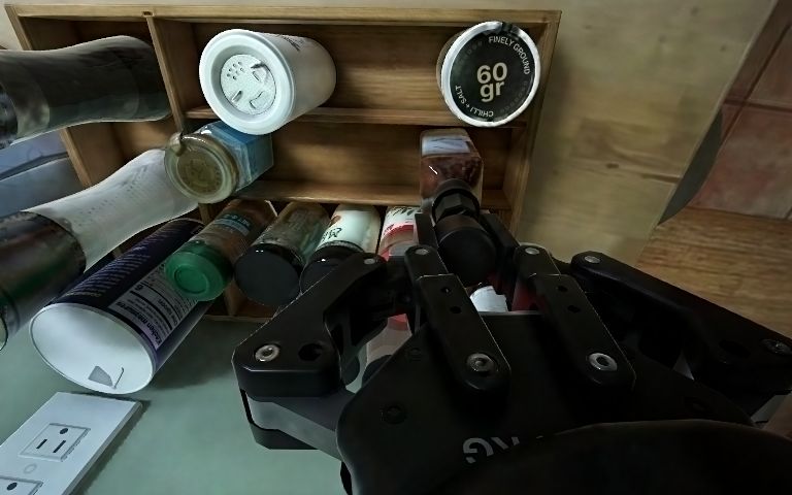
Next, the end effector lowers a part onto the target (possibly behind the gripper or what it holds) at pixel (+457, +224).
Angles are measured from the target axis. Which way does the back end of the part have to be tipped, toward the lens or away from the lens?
Away from the lens

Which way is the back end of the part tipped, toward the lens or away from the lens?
Toward the lens

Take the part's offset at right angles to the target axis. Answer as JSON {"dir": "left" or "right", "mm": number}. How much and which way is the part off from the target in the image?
{"dir": "left", "mm": 2.4}

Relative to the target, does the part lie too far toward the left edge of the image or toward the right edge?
It lies too far toward the left edge.

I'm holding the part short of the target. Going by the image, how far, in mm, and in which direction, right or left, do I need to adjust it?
2.4 mm, right

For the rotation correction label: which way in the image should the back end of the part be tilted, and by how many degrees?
Left, 7°
